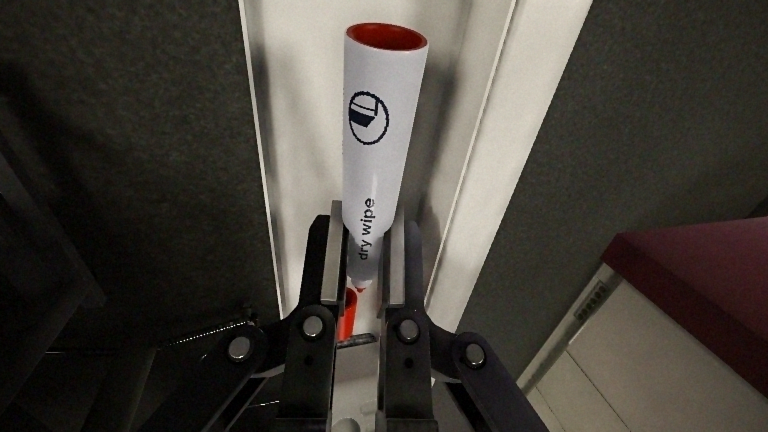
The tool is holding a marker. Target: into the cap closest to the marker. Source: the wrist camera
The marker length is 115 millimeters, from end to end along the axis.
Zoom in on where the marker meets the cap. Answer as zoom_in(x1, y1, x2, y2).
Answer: zoom_in(300, 230, 400, 330)
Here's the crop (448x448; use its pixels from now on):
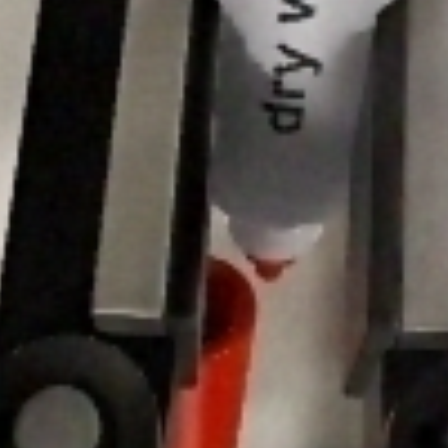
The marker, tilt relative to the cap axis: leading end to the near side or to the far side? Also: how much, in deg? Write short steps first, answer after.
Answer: If it were straight, the marker would be seen about 41° from end-on
It's seen about 28° from end-on
Its rear end leans 41 - 28 = 13° to the near side, so its leading end points to the far side
So: 13° to the far side
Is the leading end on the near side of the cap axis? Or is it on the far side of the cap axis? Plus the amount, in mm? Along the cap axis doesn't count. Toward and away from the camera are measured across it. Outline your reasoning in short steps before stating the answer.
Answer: Leading end at (268, 278), cap at (188, 303)
Gap along the axis ≈ 7.1 mm
Pushed straight in, it lands at (265, 319)
Its miss has a component of 14.4 px to the near side
Scale that way ≈ 7.01 px/mm
Offset = 14.4 / 7.01 = 2.1 mm
So: 2.1 mm to the near side
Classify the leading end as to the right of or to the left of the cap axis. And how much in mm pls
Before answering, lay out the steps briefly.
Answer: Leading end at (268, 278), cap at (188, 303)
Gap along the axis ≈ 7.1 mm
Pushed straight in, it lands at (265, 319)
Its miss has a component of 77.6 px right
Scale that way ≈ 8.75 px/mm
Offset = 77.6 / 8.75 = 8.9 mm
So: 8.9 mm right
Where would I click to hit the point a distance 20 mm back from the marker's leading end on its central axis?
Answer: (278, 181)
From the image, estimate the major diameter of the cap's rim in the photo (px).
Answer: 101
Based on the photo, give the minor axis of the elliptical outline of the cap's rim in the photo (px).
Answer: 80
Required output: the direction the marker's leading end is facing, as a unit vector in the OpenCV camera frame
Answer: [-0.11, 0.67, 0.73]
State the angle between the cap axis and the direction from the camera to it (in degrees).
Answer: 40
